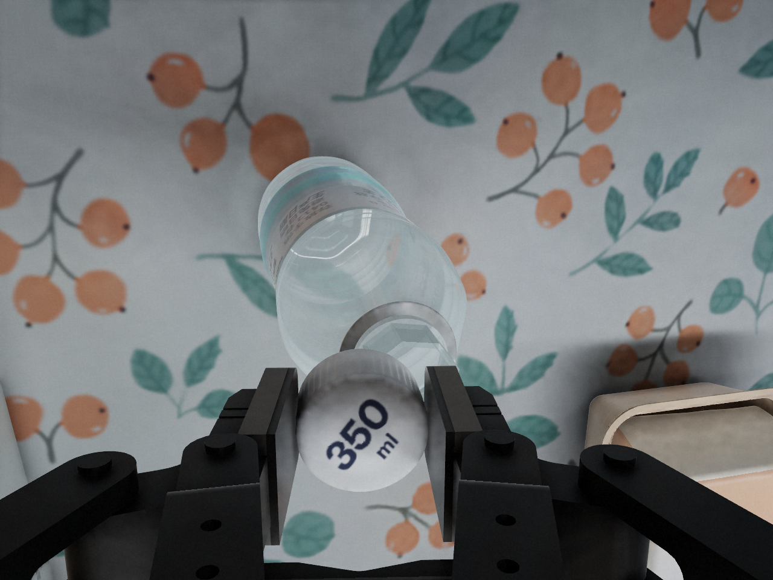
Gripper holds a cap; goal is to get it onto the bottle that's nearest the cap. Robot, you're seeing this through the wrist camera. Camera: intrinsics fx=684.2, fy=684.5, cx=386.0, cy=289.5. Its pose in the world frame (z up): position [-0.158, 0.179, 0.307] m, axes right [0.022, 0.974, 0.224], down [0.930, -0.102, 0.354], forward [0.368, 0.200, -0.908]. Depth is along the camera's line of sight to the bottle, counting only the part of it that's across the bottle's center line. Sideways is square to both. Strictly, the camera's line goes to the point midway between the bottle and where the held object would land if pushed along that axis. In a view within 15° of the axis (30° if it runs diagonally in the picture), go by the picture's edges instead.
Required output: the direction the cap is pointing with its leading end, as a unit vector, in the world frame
[0.07, 0.13, -0.99]
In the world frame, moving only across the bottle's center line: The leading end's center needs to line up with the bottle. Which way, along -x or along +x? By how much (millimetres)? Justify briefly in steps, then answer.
Move right ≈ 13.9 mm, along [-0.34, 0.94, 0.00]
Move to the far side ≈ 3.4 mm, along [0.94, 0.34, 0.00]
x: 13.9 × -0.34 + 3.4 × 0.94 = -1.5 mm
Answer: 1.5 mm -x
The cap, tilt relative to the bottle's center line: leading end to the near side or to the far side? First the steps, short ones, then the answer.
If it were straight, the cap would be seen about 32° from end-on
It's seen about 27° from end-on
Its tail end leans 32 - 27 = 5° to the near side, so its leading end points to the far side
Answer: far side
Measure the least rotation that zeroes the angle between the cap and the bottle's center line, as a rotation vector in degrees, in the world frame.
[-7, 4, 0]
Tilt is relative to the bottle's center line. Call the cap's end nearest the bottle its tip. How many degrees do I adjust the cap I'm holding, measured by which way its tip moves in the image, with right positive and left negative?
-5°
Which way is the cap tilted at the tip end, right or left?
Right
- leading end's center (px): [359, 405]
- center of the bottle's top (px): [412, 384]
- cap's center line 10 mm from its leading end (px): [362, 426]
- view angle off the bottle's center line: 33°
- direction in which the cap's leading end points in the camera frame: [-0.10, -0.30, 0.95]
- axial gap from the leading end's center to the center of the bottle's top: 4.0 mm
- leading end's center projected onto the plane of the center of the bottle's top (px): [356, 397]
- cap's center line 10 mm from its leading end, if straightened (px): [367, 428]
